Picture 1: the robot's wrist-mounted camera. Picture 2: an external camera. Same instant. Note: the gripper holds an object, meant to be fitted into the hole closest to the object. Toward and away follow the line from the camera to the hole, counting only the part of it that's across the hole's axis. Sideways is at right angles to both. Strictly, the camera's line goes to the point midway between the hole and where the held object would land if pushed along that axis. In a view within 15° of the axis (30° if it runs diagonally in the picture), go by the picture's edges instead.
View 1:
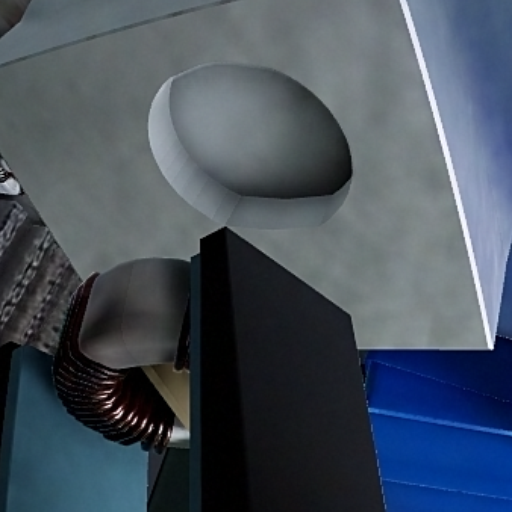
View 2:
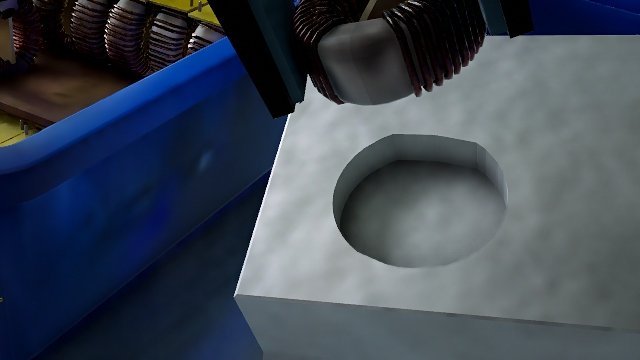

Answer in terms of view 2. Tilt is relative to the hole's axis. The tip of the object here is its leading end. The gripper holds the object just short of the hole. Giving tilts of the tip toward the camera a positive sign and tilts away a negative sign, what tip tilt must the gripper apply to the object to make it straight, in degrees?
-12°
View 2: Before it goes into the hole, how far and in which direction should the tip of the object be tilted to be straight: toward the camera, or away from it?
12° away from the camera
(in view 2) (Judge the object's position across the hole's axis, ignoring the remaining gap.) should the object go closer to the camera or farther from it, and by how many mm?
closer to the camera, 5 mm
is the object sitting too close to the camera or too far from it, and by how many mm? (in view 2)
too far from the camera, 5 mm
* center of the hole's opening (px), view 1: (246, 154)
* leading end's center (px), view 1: (182, 319)
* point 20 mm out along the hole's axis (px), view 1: (208, 219)
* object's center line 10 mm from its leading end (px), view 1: (174, 370)
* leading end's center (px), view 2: (401, 59)
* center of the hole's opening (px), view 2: (418, 194)
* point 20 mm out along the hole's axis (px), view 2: (409, 139)
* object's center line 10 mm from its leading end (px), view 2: (385, 17)
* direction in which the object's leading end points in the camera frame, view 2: [0.37, 0.72, 0.59]
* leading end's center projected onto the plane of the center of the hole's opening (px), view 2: (418, 176)
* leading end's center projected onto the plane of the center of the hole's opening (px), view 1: (259, 176)
